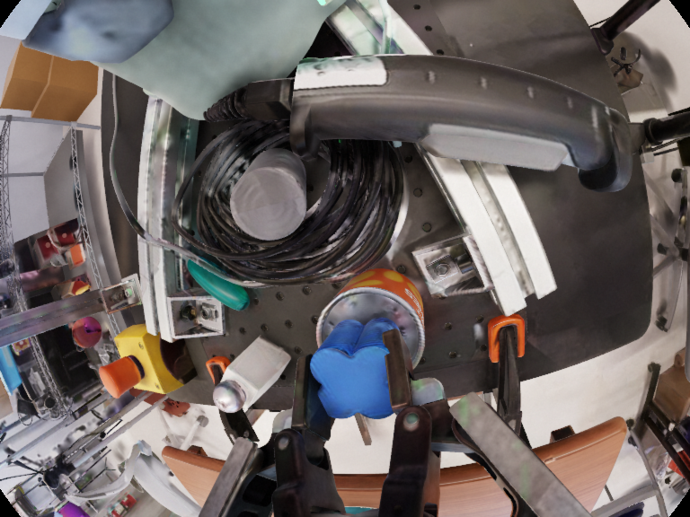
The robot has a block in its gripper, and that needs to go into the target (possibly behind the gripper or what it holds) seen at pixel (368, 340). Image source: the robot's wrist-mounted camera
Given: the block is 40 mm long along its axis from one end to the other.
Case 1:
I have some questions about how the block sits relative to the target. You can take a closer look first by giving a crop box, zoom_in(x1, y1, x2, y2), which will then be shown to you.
zoom_in(270, 240, 440, 410)
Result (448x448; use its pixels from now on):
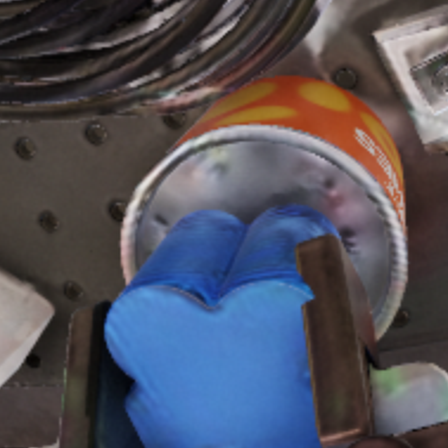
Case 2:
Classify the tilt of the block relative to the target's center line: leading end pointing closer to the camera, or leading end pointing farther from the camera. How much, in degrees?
5° farther
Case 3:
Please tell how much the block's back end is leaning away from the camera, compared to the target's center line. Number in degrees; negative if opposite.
-5
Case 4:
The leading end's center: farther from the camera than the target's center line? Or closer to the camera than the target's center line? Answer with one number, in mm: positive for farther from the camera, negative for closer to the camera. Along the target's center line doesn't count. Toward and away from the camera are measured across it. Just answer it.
0.6
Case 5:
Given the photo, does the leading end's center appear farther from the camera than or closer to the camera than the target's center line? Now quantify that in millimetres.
0.6 mm farther
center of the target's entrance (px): (259, 265)
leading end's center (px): (256, 288)
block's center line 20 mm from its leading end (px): (241, 330)
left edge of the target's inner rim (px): (137, 223)
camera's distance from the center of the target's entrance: 16.8 cm
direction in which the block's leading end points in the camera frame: [0.21, -0.09, 0.97]
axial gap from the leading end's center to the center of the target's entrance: 9.5 mm
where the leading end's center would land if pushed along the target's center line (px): (263, 269)
